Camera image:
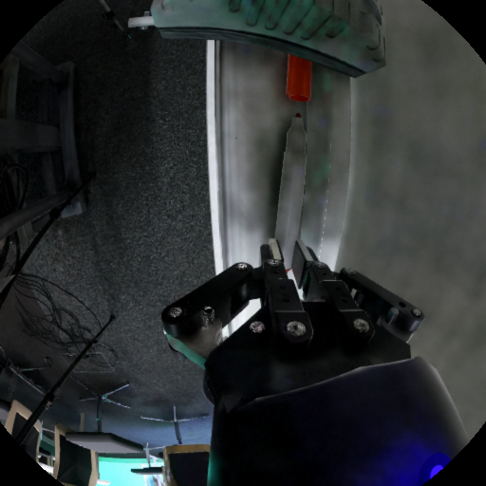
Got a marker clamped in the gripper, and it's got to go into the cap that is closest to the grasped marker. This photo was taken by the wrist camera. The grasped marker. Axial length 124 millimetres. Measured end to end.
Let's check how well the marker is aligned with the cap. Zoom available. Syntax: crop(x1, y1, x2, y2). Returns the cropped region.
crop(250, 60, 350, 160)
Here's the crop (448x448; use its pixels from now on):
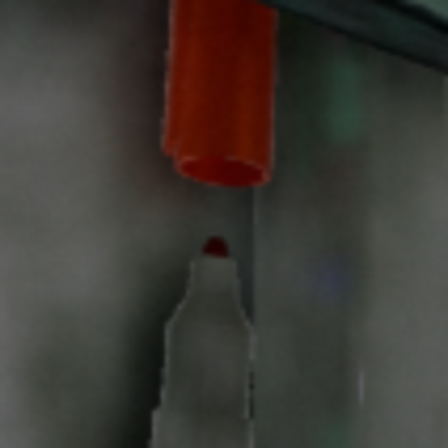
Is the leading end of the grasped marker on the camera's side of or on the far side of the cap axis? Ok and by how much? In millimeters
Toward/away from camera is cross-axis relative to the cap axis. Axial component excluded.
Can't tell exactly from this view: somewhere between 10 mm to the camera's side and 0 mm. I'd look again from closer, or from another side.
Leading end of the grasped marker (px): [216, 237]
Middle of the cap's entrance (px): [222, 171]
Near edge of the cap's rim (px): [223, 158]
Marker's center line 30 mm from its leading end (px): [203, 414]
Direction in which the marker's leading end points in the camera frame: [0.06, -0.93, -0.37]
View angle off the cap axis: 71°
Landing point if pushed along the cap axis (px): [221, 167]
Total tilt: 1°
